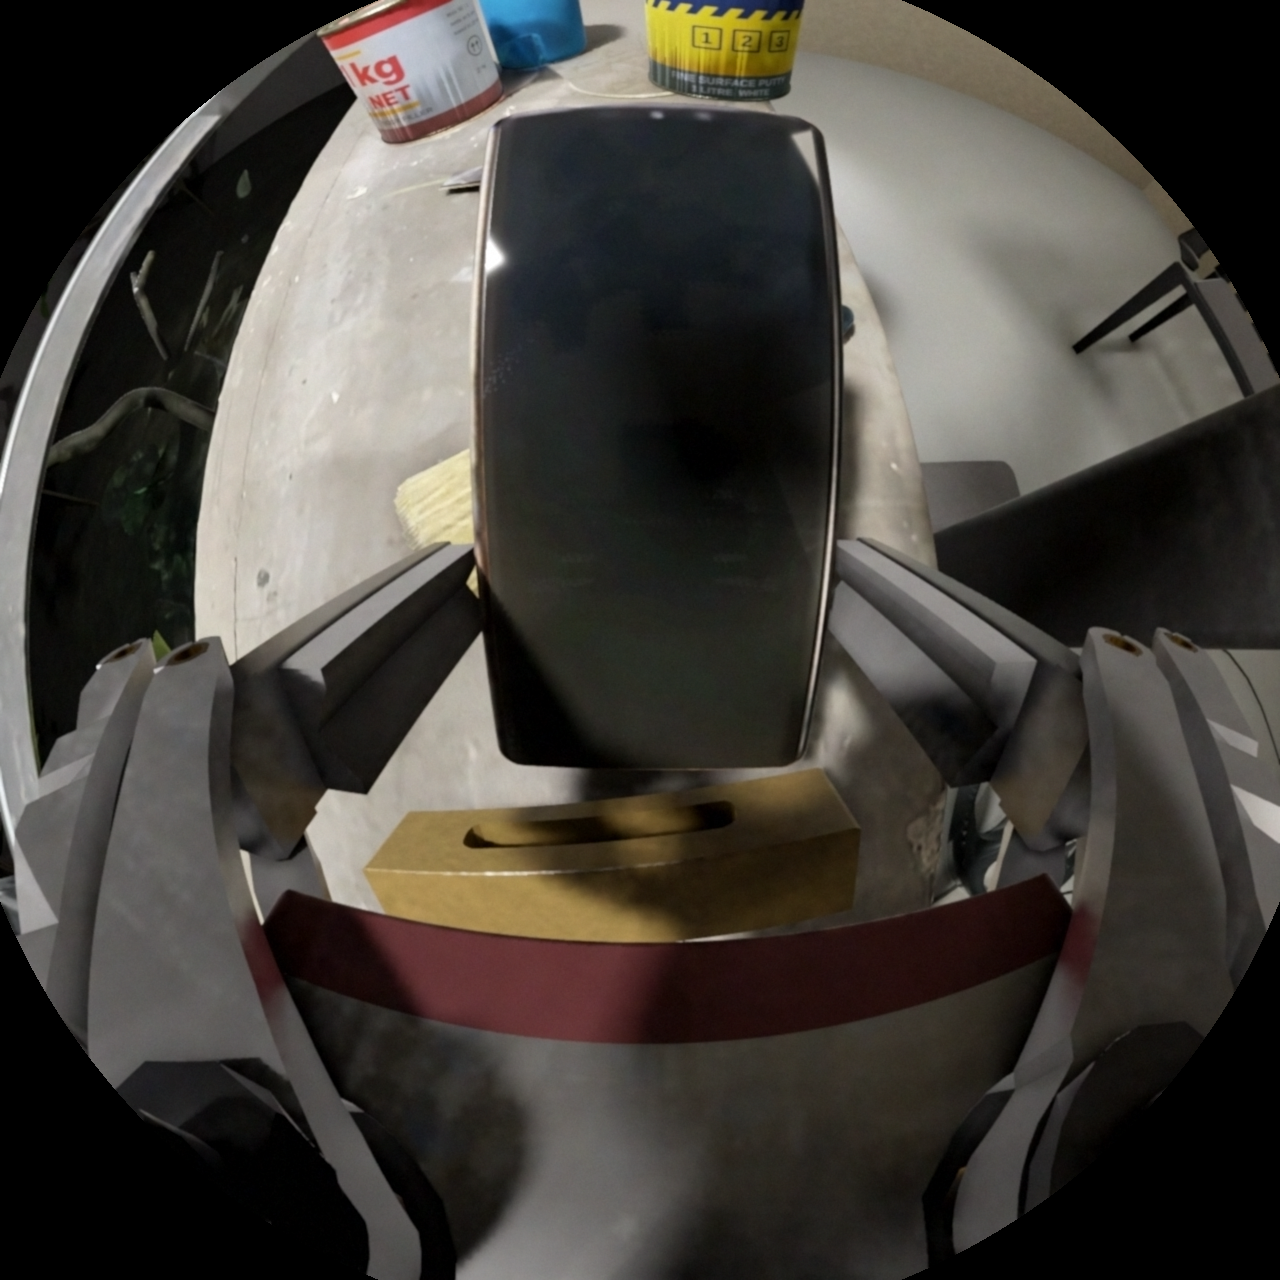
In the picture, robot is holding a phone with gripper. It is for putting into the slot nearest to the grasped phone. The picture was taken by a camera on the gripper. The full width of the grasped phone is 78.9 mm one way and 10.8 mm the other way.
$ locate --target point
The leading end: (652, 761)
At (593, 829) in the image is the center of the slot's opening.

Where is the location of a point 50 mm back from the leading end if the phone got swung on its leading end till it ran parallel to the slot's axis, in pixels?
(619, 563)
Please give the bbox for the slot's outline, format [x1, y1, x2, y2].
[463, 801, 734, 848]
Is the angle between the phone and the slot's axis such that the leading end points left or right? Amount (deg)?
left, 8 degrees
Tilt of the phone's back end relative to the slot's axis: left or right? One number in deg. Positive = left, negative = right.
-8
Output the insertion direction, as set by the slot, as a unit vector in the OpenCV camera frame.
[0.16, 0.96, 0.22]
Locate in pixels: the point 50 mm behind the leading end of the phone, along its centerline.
(655, 564)
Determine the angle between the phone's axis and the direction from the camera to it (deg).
55 degrees
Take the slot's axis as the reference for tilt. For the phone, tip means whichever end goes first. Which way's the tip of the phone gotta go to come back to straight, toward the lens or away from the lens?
Toward
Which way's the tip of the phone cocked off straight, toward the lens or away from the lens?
Away
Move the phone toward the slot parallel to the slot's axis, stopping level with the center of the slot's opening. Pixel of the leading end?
(664, 830)
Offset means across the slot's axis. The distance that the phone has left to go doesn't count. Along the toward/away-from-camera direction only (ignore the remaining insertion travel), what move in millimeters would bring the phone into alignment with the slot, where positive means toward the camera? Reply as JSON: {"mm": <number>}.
{"mm": -7.6}
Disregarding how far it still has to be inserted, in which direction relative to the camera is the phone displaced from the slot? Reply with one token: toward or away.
toward
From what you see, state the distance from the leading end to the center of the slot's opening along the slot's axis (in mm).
22.1 mm
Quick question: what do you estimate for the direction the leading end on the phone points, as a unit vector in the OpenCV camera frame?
[0.00, 0.94, 0.35]
